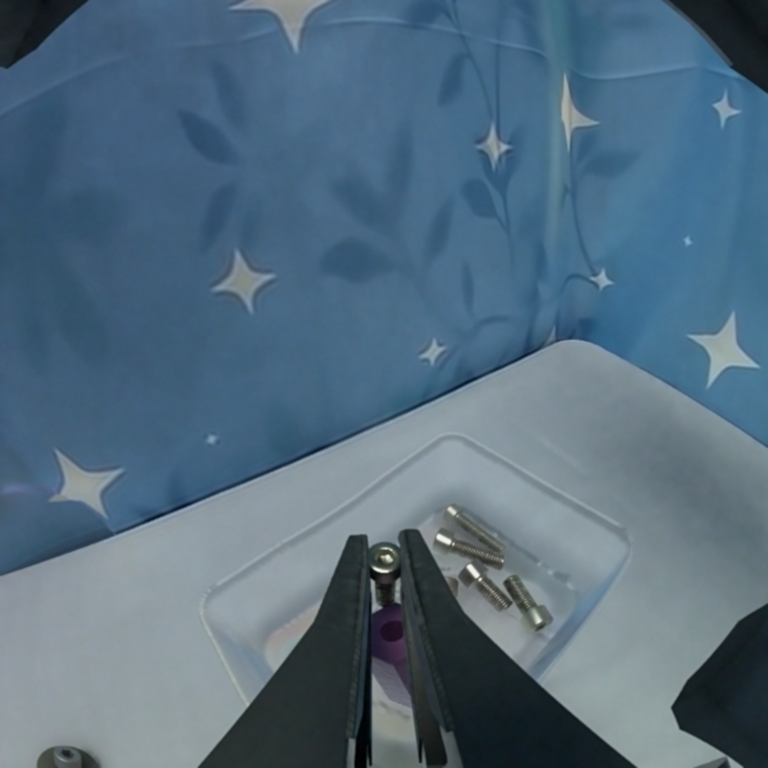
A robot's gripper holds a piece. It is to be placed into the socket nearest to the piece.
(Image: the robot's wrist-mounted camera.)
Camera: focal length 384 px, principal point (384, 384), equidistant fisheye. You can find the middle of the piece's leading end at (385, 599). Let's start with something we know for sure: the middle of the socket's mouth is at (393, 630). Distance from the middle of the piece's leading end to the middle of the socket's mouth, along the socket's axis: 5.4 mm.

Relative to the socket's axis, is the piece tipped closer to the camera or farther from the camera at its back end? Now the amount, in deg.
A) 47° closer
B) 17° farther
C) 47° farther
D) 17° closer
D
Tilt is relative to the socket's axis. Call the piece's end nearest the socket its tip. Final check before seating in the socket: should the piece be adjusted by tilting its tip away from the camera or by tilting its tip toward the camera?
It should be adjusted by tilting its tip 17° toward the camera.
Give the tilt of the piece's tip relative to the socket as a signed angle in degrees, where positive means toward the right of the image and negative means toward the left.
-8°
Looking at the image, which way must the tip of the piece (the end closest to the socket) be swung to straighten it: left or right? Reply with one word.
right
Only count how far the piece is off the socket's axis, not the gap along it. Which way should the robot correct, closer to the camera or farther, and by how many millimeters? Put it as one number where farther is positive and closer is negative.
-9 mm
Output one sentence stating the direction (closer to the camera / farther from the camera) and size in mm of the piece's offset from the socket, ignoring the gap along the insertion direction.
The piece is 9 mm farther from the camera.
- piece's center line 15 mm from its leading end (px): (385, 578)
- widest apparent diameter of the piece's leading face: 19 px
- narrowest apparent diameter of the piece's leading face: 17 px
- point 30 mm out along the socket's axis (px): (366, 568)
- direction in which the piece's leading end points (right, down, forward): [0.01, 0.84, 0.55]
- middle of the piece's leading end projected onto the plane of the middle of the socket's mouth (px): (389, 609)
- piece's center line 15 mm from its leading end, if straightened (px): (372, 569)
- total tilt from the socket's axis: 19°
